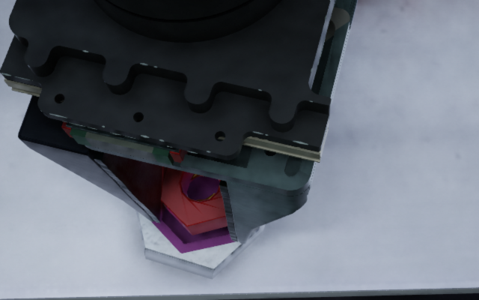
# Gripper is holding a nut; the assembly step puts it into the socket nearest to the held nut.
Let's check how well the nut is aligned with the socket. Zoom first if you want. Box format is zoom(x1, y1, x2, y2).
zoom(100, 110, 290, 300)
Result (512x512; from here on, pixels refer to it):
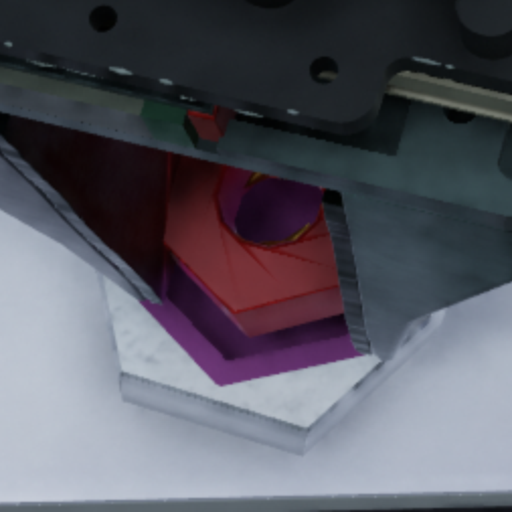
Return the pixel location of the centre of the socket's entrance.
(264, 247)
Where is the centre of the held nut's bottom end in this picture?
(284, 222)
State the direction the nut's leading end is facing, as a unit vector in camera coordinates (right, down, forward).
[0.09, 0.32, 0.94]
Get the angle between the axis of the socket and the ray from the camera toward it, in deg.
18
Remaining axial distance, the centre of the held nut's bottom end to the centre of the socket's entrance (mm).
5.5 mm
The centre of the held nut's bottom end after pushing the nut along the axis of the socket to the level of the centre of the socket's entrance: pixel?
(283, 235)
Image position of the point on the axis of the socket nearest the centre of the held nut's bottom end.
(266, 234)
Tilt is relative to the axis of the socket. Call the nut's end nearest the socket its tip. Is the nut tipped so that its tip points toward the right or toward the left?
Its tip points toward the right.
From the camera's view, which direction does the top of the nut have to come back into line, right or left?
Right
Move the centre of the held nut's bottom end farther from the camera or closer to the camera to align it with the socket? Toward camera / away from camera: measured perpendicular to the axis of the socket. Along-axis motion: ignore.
Closer
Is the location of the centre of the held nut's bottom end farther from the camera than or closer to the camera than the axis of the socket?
Farther
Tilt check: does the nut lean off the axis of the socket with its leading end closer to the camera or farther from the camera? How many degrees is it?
4° farther
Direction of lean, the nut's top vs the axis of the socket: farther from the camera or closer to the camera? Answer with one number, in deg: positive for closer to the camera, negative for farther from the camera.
4
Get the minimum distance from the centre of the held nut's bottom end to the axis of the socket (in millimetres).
3.0
